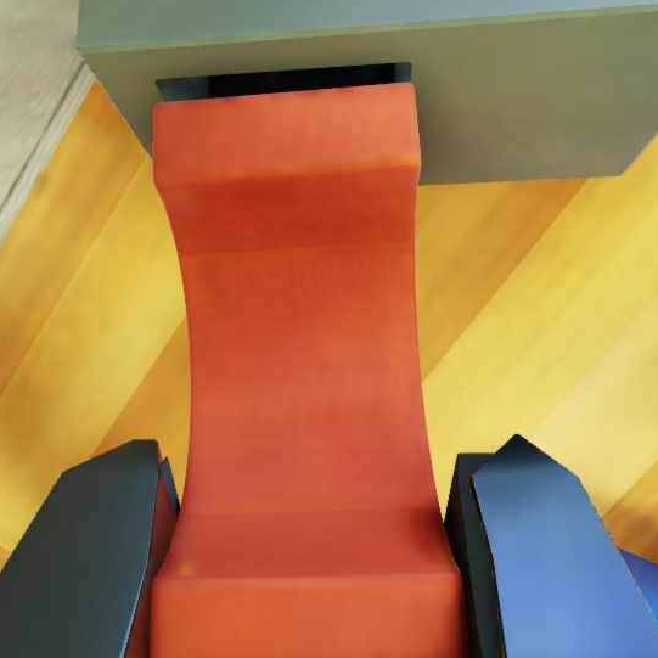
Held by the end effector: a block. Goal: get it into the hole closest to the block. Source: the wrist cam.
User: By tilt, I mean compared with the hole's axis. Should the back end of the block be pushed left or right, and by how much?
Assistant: Left, 2°
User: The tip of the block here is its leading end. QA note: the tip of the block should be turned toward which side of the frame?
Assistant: Right
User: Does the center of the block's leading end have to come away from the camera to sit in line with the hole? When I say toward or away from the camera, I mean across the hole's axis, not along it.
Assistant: Yes
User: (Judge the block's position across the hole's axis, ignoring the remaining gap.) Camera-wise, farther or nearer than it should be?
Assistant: Nearer
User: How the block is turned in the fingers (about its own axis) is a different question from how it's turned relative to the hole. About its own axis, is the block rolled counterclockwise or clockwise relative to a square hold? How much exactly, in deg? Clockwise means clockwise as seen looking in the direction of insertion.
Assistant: 1° counterclockwise
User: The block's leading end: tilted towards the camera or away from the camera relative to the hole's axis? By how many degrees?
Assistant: 1° towards
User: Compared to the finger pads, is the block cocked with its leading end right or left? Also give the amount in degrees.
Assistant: 2° left
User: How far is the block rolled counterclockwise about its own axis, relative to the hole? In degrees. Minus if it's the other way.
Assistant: -1
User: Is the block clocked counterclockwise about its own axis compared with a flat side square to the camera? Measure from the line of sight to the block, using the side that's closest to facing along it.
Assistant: Yes
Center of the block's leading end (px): (290, 144)
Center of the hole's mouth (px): (292, 130)
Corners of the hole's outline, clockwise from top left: (153, 79), (412, 61), (400, 169), (207, 179)
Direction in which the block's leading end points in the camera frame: [-0.04, -0.96, 0.27]
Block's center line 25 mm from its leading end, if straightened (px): (292, 330)
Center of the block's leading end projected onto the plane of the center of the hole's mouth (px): (290, 121)
